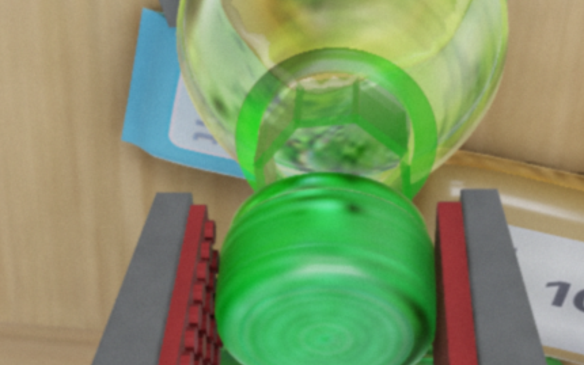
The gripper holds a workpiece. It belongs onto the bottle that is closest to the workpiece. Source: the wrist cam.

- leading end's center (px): [328, 239]
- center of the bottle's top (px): [333, 186]
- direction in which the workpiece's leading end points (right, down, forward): [0.05, -0.77, 0.63]
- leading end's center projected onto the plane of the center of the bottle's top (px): [330, 199]
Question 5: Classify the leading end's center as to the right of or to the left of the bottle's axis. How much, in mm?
0 mm
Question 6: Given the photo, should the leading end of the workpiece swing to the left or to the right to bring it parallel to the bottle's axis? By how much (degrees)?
1° right
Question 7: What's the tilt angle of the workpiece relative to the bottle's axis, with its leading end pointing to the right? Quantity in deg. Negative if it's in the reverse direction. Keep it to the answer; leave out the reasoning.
-1
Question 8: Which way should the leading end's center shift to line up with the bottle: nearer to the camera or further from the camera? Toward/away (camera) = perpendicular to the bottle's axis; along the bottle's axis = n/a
nearer
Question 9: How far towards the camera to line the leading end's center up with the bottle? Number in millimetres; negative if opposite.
2
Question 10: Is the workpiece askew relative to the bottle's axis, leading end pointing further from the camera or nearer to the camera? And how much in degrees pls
17° nearer
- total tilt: 17°
